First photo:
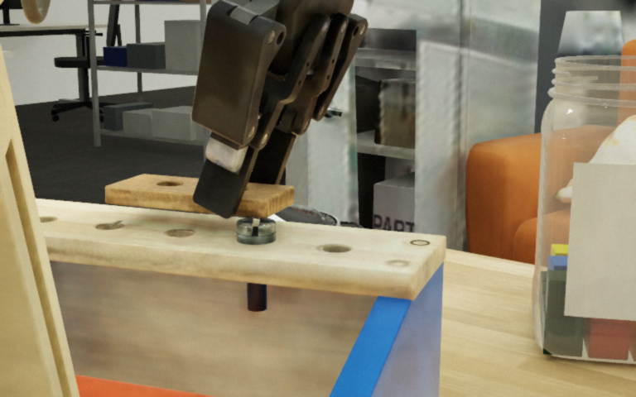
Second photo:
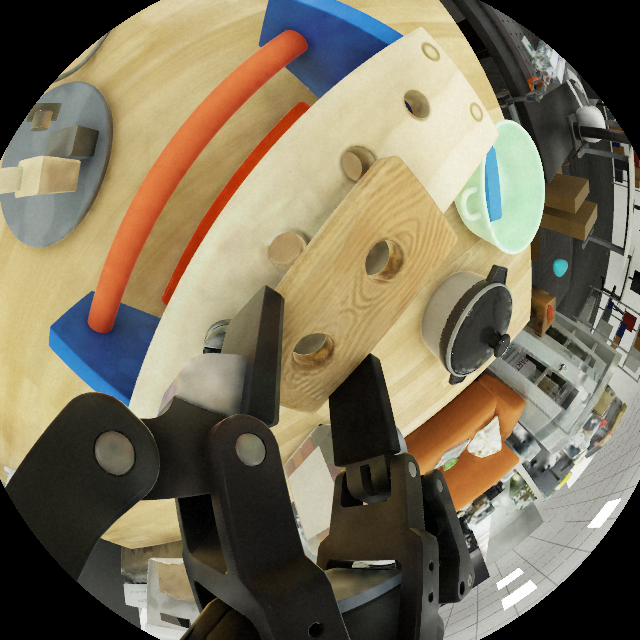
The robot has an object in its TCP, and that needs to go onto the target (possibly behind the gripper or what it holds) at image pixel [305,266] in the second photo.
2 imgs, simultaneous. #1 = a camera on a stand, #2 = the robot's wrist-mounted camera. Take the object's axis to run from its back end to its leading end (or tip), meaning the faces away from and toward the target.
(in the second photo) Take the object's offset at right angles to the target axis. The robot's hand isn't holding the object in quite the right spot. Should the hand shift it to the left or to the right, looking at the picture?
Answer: It should shift it to the left.

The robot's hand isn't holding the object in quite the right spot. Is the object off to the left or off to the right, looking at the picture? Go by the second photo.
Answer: It's off to the right.

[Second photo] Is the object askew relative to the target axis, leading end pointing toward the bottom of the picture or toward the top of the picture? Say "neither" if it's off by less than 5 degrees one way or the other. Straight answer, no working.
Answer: neither

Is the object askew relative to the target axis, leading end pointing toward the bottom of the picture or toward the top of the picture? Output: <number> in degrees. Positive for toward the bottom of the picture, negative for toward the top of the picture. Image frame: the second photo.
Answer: -1

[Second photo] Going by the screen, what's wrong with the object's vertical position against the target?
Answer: It's low
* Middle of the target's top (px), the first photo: [189, 228]
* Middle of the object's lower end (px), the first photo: [200, 203]
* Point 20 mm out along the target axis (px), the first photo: [188, 190]
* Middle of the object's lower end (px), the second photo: [339, 295]
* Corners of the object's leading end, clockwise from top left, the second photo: [380, 154], [443, 233], [307, 401], [220, 368]
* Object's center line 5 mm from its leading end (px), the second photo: [345, 301]
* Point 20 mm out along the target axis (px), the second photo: [323, 284]
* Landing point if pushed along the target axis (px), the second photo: [329, 285]
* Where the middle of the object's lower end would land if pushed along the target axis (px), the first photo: [201, 223]
